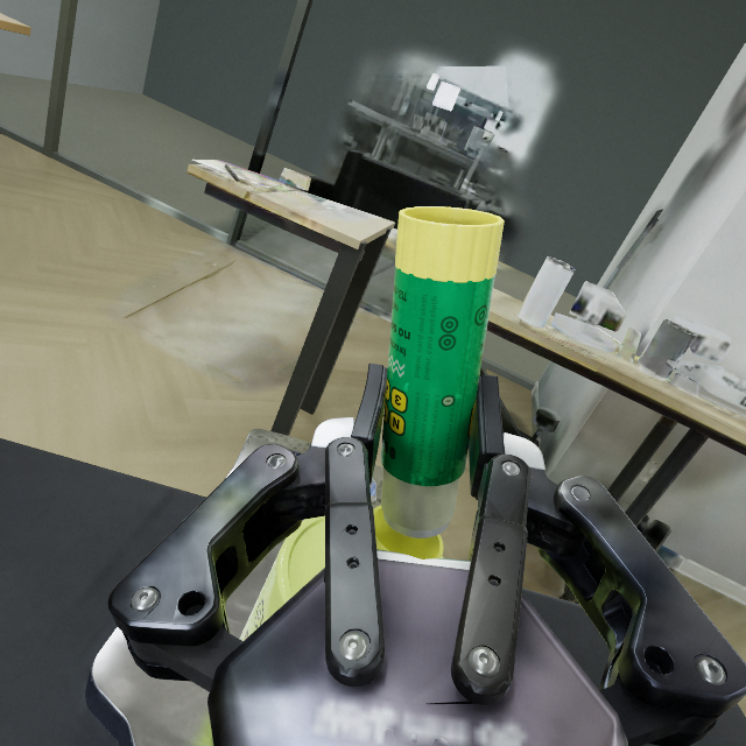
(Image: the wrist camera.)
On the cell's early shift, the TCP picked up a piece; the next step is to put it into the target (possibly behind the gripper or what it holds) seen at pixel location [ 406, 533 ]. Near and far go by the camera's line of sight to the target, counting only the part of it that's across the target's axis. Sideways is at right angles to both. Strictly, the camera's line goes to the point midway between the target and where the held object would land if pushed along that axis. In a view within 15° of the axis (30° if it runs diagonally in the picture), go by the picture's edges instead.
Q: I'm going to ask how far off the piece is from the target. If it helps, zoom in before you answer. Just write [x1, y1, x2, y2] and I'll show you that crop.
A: [320, 260, 660, 600]
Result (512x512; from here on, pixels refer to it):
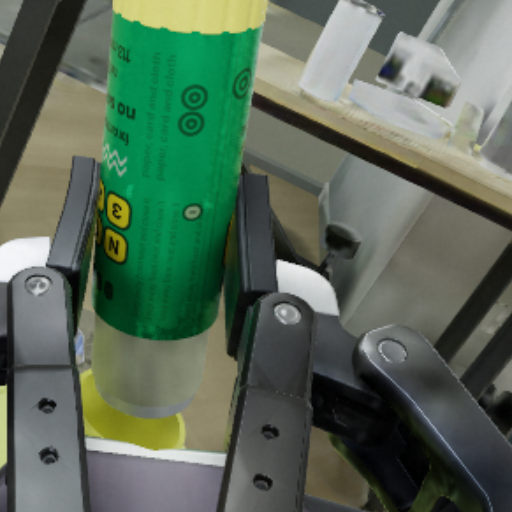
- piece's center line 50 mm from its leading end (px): [165, 206]
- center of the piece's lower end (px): [144, 385]
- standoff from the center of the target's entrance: 8.7 mm
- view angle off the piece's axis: 51 degrees

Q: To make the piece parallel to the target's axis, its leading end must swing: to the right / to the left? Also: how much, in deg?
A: left, 18 degrees

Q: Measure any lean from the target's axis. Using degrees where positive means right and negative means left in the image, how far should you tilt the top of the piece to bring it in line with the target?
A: 18°
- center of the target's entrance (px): [129, 411]
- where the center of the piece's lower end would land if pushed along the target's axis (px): [130, 410]
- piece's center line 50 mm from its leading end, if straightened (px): [236, 223]
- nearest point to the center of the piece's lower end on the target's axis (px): [143, 386]
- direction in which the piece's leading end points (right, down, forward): [-0.06, 0.90, 0.43]
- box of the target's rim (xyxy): [78, 371, 180, 455]
